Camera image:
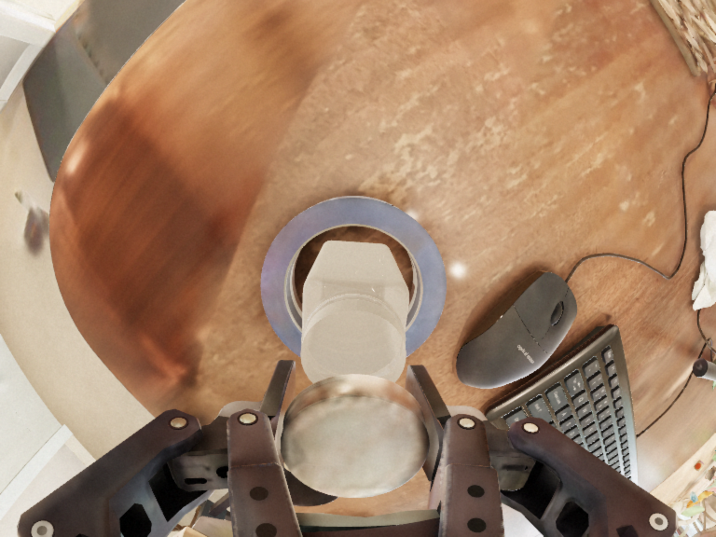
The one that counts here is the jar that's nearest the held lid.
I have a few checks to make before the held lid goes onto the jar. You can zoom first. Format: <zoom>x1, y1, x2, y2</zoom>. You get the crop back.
<zoom>220, 237, 520, 537</zoom>
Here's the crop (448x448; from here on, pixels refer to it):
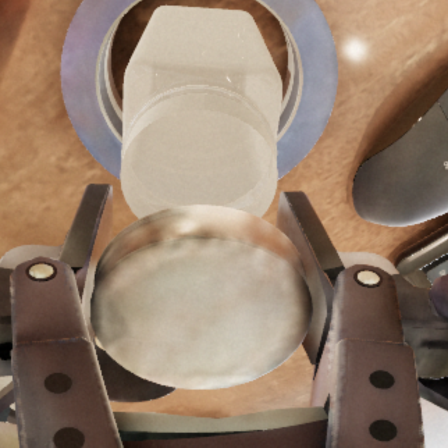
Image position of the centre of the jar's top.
[198, 182]
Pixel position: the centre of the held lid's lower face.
[200, 292]
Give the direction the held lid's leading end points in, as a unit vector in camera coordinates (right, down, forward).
[-0.02, -0.20, 0.98]
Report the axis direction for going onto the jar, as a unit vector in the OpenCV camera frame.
[-0.01, -0.26, 0.96]
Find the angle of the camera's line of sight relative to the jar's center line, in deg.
32
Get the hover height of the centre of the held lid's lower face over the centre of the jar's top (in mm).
18.9
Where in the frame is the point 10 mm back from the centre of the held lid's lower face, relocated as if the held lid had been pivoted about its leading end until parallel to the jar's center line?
[200, 326]
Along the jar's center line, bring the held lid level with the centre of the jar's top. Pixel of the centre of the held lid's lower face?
[200, 239]
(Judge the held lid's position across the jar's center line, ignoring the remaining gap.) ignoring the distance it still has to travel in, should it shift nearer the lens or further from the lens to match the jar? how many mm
nearer the lens, 16.6 mm
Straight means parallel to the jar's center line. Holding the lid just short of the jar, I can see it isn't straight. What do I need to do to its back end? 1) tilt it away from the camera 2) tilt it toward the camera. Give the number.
1
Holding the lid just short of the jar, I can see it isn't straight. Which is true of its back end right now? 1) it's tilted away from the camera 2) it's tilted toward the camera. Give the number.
2
